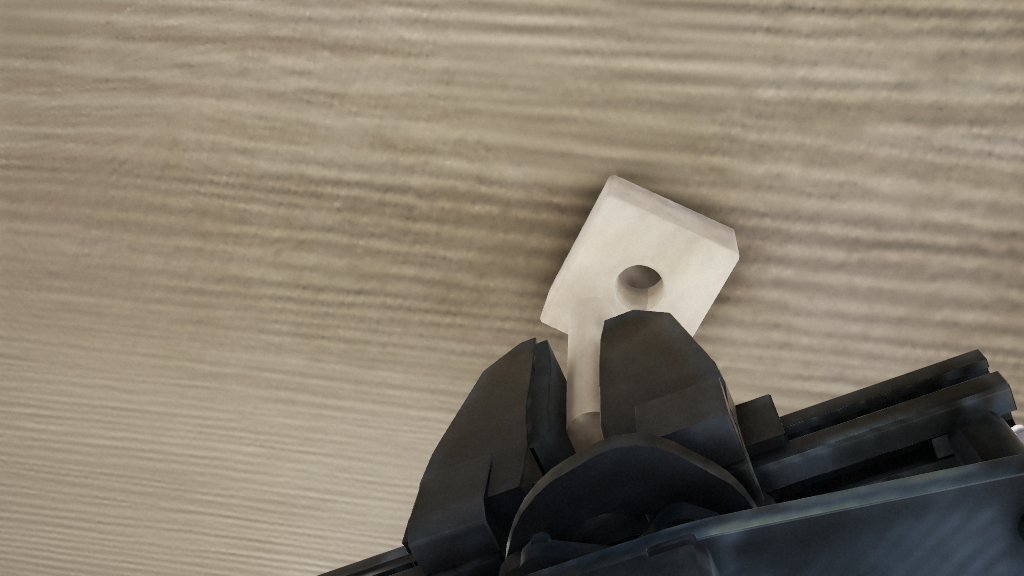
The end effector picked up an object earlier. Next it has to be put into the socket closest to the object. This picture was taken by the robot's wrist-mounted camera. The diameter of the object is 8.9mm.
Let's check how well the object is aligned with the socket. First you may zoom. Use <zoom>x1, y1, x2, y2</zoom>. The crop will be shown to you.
<zoom>500, 170, 750, 420</zoom>
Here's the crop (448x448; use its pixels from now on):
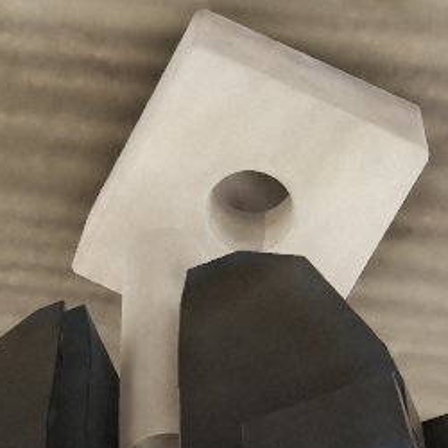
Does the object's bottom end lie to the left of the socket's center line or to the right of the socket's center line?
left
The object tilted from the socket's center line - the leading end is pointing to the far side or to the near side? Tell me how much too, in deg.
0°
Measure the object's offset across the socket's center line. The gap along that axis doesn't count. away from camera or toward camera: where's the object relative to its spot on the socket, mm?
away from camera, 3.7 mm
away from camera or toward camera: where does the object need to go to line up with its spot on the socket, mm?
toward camera, 3.7 mm
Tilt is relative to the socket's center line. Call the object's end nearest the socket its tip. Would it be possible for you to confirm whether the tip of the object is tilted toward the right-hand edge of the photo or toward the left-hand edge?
It is tilted toward the left-hand edge.
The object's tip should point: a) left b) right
b
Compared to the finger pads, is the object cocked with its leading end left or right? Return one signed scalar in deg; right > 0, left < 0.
0
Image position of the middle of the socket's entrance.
(249, 214)
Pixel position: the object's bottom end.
(165, 263)
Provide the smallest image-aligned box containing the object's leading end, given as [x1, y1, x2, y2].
[123, 224, 207, 302]
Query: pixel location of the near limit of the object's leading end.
(170, 224)
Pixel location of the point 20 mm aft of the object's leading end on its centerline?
(167, 343)
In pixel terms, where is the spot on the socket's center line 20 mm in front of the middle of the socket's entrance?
(243, 282)
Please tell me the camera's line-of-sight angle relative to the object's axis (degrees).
23°
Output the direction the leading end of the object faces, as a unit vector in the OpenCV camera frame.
[0.07, -0.36, 0.93]
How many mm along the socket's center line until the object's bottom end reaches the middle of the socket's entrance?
8.8 mm
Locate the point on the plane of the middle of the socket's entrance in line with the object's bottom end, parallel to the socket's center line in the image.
(171, 234)
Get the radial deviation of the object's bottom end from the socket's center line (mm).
9.0 mm
